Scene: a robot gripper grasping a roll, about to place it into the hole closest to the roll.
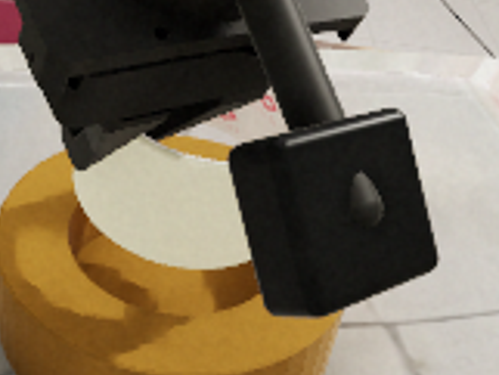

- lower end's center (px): x=183, y=184
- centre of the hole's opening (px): x=175, y=236
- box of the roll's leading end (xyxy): [73, 111, 289, 269]
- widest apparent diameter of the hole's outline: 215 px
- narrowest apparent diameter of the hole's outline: 141 px
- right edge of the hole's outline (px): x=282, y=251
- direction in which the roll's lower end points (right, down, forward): [-0.39, 0.69, 0.61]
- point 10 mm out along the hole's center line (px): x=178, y=217
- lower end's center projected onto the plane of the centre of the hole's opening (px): x=175, y=236
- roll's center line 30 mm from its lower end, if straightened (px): x=193, y=118
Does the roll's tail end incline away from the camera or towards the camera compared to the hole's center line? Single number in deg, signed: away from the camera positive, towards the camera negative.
-6
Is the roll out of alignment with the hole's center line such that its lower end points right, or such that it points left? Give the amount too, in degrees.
left, 5°
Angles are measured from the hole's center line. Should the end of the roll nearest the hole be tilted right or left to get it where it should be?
right
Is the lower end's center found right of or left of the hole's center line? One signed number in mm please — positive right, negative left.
0.0
